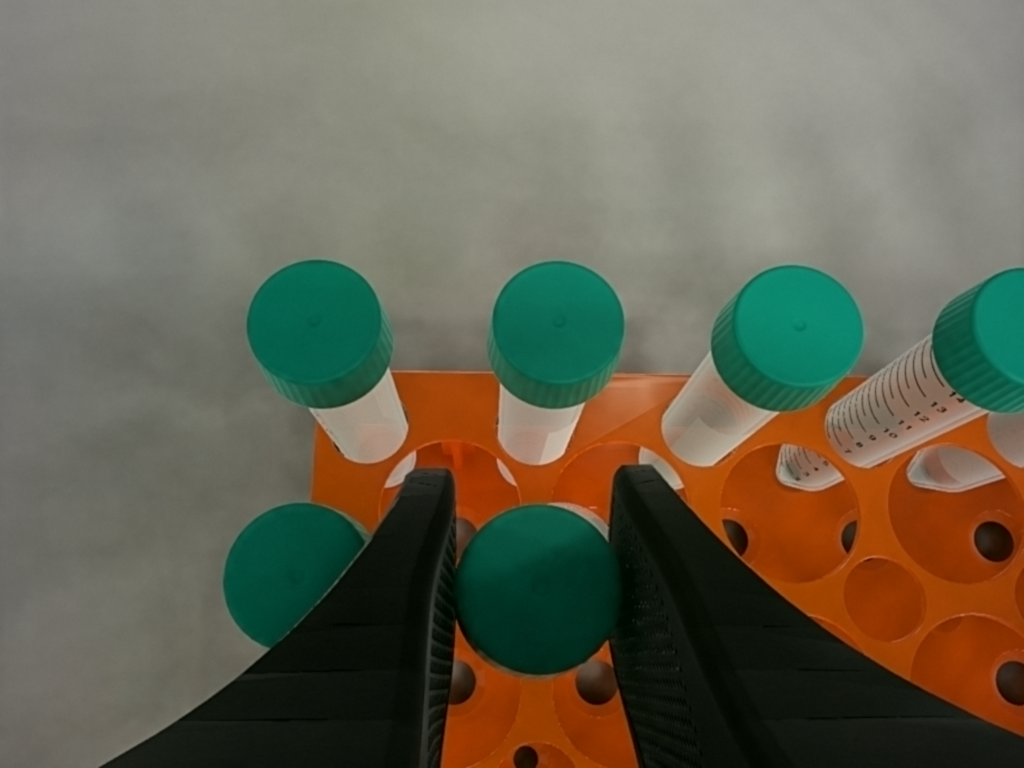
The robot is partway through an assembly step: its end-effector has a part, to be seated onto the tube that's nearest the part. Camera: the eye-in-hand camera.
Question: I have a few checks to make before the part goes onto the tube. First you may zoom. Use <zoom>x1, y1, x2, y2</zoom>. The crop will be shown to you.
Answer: <zoom>300, 398, 670, 768</zoom>
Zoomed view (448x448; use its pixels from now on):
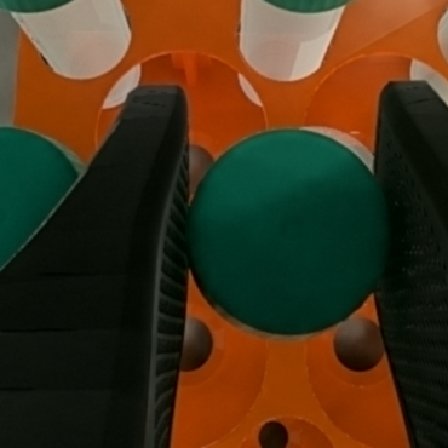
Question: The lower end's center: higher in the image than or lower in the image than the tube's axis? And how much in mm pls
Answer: 4.4 mm lower
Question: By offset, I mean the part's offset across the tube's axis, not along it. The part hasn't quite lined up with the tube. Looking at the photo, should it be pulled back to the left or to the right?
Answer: It should be pulled back to the right.
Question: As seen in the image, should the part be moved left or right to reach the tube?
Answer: Right
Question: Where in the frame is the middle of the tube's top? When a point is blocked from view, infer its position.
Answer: [316, 198]
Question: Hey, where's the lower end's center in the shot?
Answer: [284, 235]
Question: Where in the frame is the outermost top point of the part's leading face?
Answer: [283, 136]
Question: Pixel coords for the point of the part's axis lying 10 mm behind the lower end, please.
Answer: [289, 229]
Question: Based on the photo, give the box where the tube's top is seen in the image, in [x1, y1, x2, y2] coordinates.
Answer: [243, 127, 387, 274]
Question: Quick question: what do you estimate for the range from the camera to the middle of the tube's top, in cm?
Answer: 12.1 cm
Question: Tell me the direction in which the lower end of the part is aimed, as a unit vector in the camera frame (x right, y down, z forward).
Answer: [-0.02, 0.29, 0.96]
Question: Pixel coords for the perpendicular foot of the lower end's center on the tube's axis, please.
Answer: [320, 193]
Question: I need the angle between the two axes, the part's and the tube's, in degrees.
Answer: 0
